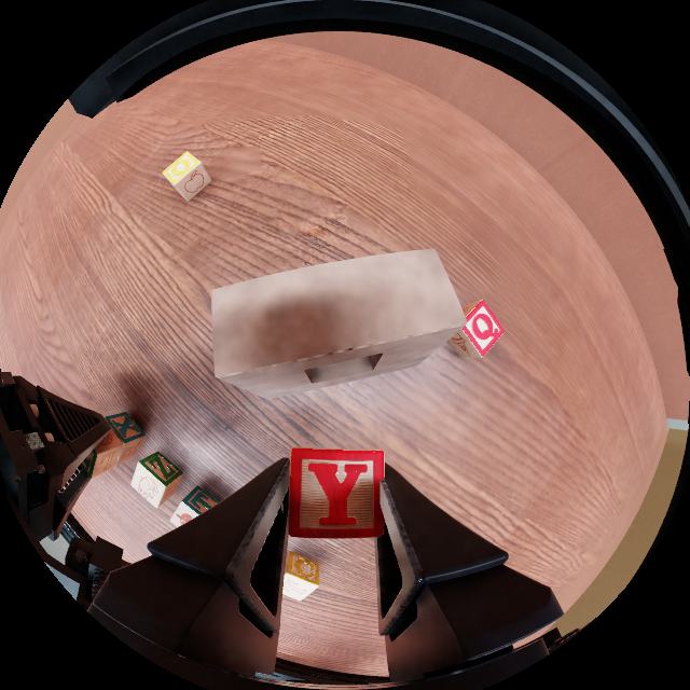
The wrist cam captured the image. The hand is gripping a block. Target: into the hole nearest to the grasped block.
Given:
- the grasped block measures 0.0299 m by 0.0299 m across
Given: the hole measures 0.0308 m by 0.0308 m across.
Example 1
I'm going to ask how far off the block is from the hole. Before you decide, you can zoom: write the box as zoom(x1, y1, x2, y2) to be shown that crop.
zoom(190, 310, 470, 590)
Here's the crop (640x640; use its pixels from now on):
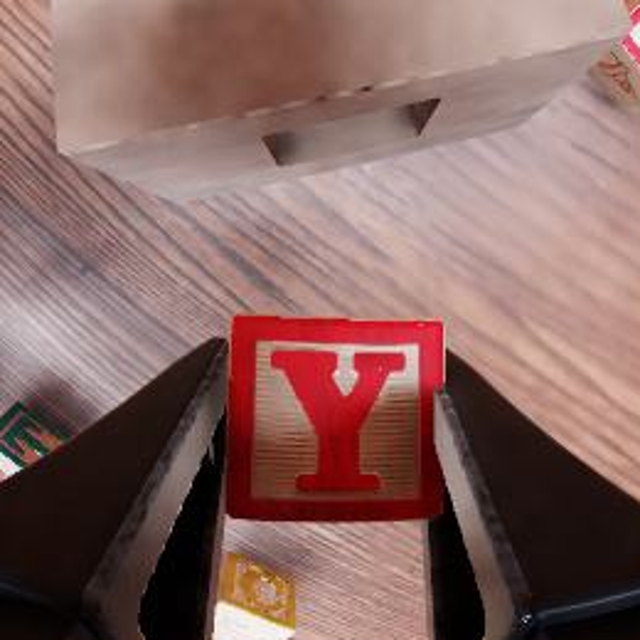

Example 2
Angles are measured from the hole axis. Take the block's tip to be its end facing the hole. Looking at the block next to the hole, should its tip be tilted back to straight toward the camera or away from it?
Its tip should be tilted back toward the camera.

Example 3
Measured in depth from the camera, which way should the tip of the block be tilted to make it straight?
Toward the camera

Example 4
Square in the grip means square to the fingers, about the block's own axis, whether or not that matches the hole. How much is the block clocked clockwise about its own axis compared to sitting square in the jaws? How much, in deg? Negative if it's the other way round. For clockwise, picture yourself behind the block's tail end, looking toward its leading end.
5

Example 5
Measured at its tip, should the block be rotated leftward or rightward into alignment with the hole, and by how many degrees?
Leftward, 14°

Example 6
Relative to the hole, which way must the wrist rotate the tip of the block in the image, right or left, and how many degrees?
Left, 14 degrees

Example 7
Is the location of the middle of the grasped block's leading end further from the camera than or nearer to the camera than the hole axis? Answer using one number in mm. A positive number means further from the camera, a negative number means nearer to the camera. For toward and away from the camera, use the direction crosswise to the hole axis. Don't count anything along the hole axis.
-11.9

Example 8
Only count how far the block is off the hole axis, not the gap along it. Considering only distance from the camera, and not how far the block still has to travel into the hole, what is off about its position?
It is too close to the camera

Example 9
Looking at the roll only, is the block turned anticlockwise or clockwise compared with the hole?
Clockwise

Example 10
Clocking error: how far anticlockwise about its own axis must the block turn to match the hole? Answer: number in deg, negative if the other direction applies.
5

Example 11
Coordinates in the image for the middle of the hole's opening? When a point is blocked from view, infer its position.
(351, 136)

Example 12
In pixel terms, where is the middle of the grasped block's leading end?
(332, 320)

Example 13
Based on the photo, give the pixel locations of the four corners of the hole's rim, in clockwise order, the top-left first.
(260, 136), (443, 96), (418, 136), (279, 167)

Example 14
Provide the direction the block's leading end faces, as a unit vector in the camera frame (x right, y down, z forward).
[0.01, -0.90, 0.44]

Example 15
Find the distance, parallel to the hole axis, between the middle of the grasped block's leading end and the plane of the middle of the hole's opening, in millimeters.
31.3 mm

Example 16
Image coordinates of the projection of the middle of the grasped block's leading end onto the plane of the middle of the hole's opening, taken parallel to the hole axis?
(291, 135)

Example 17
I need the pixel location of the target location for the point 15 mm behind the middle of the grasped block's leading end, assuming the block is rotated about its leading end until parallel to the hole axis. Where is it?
(353, 407)
